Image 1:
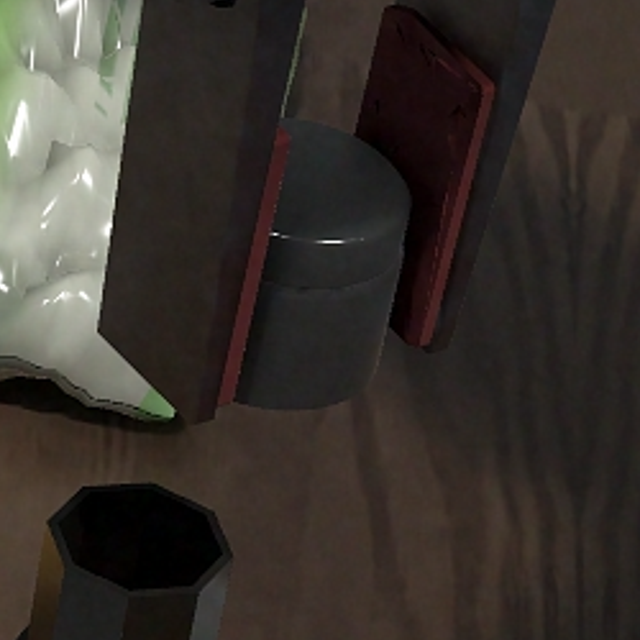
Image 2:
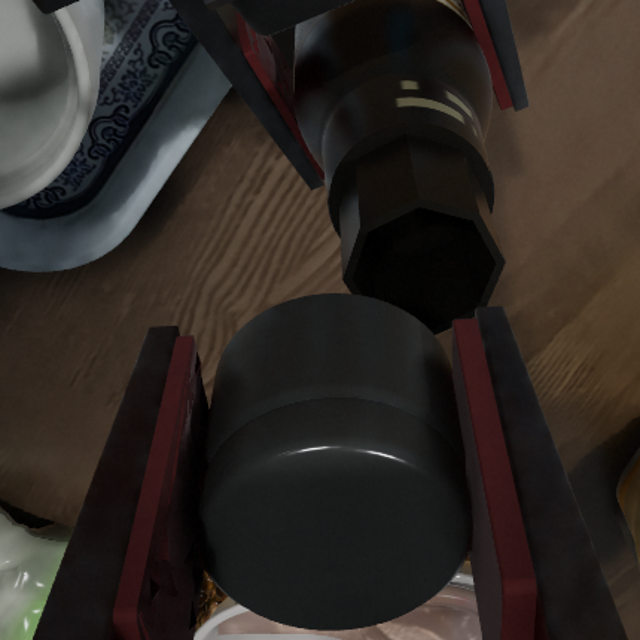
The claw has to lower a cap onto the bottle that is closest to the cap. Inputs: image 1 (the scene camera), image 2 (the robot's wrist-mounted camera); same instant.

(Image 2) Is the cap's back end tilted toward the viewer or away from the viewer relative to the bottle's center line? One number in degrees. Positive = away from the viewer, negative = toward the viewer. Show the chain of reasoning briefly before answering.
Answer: If it were straight, the cap would be seen about 39° from end-on
It's seen about 39° from end-on
Its back end leans 39 - 39 = 0°
Answer: 0

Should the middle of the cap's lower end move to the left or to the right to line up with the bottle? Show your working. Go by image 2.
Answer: Leading end at (335,393), bottle at (424,271)
Gap along the axis ≈ 30.2 mm
Pushed straight on, it lands at (331,271)
Its miss has a component of 91.9 px to the left
Scale that way ≈ 6.37 px/mm
Offset = 91.9 / 6.37 = 14.4 mm
Answer: Right

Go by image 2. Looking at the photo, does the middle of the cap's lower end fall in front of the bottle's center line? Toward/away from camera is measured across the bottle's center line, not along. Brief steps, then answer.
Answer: Image 2: leading end at (335,393), bottle at (424,271)
Image 1: leading end at (264,340), bottle at (140,538)
Let g be the gap along the axis, d the offset away from image 2's camera, and s the offset to the right in image 2
s ≈ -14.4 mm
In image 2 it looks 13.6 mm out along the axis: 0.53 g + 0.84 d + 0.07 s = 13.6
In image 1 it looks 29.1 mm out along the axis: 0.79 g + 0.45 d - 0.43 s = 29.1
Solving: g = 29.8 mm, d = -1.4 mm
Answer: Yes
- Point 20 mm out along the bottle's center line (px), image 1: (161,422)
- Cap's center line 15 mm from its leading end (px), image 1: (284,249)
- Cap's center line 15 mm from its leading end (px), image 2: (335,472)
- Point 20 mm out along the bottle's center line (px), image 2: (437,346)
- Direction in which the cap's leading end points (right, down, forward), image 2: [-0.08, -0.57, 0.82]
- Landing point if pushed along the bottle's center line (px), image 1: (230,514)
